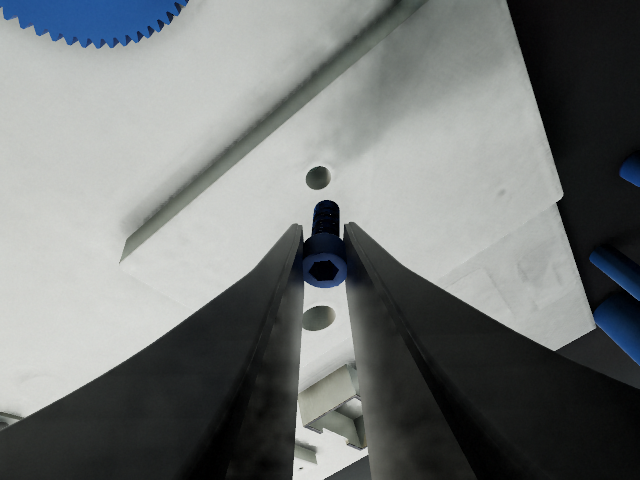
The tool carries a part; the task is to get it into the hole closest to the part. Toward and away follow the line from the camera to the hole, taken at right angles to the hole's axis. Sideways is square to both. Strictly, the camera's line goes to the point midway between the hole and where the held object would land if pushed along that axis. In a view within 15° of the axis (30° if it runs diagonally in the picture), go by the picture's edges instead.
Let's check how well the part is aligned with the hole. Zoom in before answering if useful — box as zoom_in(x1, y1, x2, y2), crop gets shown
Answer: zoom_in(260, 150, 400, 290)
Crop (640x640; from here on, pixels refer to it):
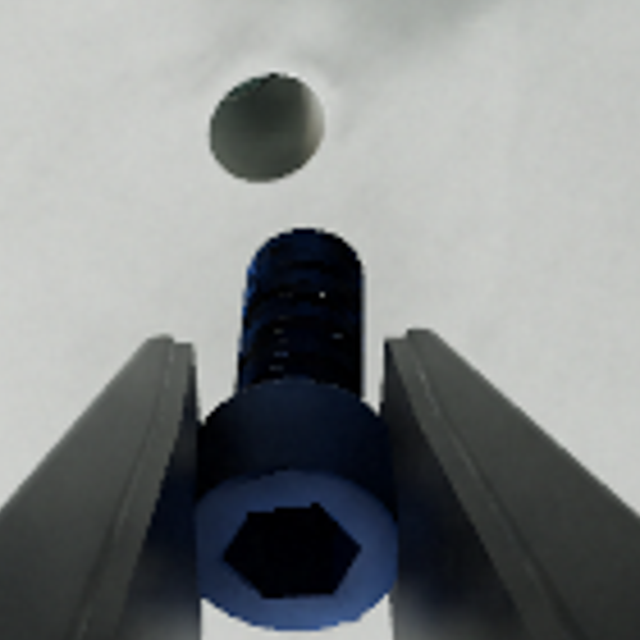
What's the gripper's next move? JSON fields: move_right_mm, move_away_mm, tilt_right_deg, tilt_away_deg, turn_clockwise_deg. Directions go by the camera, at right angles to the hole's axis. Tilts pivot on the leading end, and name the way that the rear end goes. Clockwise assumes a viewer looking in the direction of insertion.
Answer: {"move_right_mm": 1.9, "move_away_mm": -1.8, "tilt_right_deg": 14, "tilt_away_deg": 6, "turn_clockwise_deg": 0}
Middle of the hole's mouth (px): [267, 129]
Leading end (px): [305, 275]
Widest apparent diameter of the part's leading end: 119 px
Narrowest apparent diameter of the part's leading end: 99 px
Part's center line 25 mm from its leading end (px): [293, 512]
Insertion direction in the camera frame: [-0.22, -0.60, 0.77]
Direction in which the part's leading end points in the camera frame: [0.04, -0.61, 0.79]
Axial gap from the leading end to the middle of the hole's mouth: 16.6 mm
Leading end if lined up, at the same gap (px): [321, 243]
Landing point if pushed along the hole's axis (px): [254, 159]
